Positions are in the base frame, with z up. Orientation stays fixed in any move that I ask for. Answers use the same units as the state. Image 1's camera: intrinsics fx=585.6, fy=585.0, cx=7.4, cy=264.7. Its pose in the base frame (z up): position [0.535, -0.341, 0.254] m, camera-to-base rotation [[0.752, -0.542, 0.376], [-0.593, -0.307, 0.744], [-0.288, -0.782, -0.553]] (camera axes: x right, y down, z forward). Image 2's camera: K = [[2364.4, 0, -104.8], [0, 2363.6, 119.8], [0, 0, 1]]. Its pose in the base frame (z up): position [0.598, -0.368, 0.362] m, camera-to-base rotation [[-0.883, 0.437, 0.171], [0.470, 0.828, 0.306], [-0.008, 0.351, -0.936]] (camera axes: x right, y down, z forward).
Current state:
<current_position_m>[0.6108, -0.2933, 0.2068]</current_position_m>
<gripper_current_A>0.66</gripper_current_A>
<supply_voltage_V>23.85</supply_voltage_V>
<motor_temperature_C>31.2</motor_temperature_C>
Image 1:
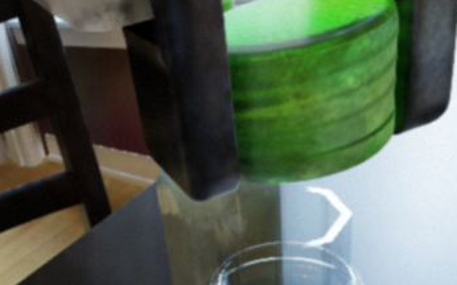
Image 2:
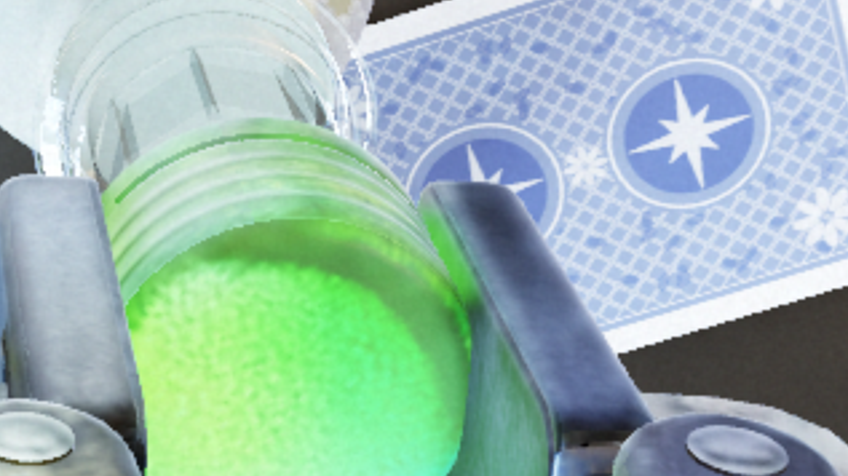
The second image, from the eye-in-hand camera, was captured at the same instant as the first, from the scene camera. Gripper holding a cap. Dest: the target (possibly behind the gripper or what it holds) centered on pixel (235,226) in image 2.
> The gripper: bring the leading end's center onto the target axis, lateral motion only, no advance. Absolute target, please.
[0.6108, -0.2913, 0.2068]
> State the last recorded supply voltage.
23.85 V
